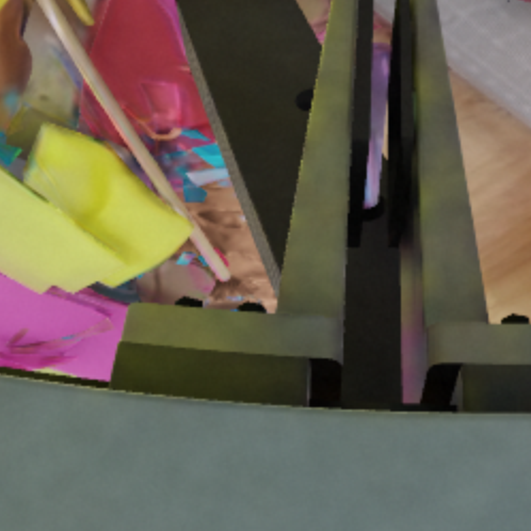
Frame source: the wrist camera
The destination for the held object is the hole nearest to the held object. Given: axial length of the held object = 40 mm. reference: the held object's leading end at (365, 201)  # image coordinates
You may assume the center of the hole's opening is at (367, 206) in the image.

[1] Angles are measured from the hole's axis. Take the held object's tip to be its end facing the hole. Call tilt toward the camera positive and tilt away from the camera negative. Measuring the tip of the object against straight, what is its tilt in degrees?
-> +14°

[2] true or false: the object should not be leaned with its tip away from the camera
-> false

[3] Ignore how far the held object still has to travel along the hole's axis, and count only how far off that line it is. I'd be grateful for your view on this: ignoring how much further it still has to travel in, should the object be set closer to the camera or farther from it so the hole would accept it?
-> farther

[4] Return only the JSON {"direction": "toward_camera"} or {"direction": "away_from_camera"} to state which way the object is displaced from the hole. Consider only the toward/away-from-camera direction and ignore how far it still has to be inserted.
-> {"direction": "toward_camera"}

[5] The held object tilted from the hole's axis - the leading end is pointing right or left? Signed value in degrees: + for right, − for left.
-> -5

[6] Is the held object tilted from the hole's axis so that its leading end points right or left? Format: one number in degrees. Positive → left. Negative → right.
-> 5
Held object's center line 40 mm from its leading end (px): (378, 48)
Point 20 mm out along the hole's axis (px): (365, 148)
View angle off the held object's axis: 55°
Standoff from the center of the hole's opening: 3.4 mm
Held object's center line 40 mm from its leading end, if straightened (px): (361, 72)
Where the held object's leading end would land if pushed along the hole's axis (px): (365, 211)
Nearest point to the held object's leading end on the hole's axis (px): (367, 197)
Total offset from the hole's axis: 1.6 mm
